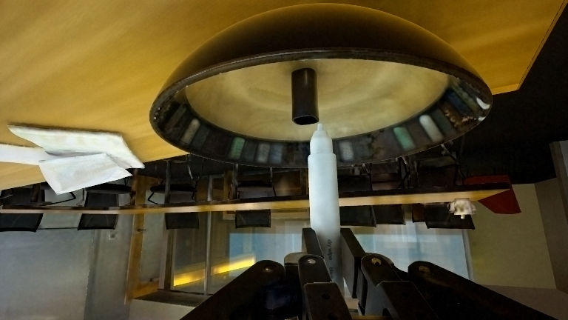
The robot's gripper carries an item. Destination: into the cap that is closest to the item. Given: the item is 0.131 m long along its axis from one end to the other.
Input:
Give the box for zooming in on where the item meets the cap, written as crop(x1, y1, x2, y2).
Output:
crop(260, 100, 360, 200)
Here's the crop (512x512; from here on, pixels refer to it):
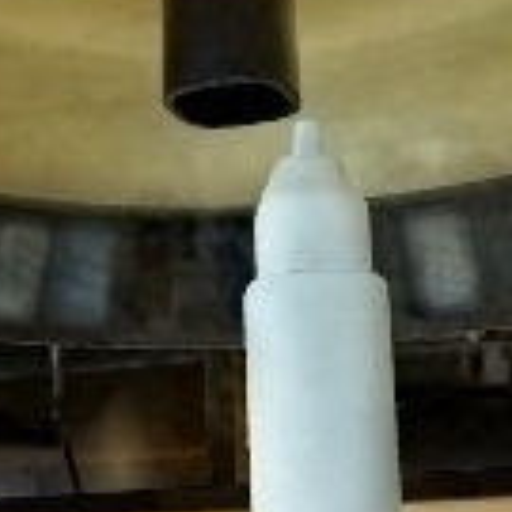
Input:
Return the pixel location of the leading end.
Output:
(306, 120)
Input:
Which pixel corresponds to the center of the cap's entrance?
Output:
(232, 104)
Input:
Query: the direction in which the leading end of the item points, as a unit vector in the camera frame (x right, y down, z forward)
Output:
[0.00, -0.94, 0.34]
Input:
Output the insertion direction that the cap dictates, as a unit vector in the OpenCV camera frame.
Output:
[-0.02, -0.98, 0.21]
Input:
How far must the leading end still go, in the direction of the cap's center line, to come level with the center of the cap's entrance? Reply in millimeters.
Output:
2 mm
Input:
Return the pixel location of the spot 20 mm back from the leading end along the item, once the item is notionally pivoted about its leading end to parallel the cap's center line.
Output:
(313, 264)
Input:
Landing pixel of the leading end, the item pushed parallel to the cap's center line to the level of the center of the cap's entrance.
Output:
(305, 103)
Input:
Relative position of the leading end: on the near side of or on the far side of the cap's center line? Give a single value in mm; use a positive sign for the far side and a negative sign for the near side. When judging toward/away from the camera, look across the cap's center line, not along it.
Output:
1
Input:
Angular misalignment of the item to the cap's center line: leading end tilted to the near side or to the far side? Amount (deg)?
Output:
7° to the far side
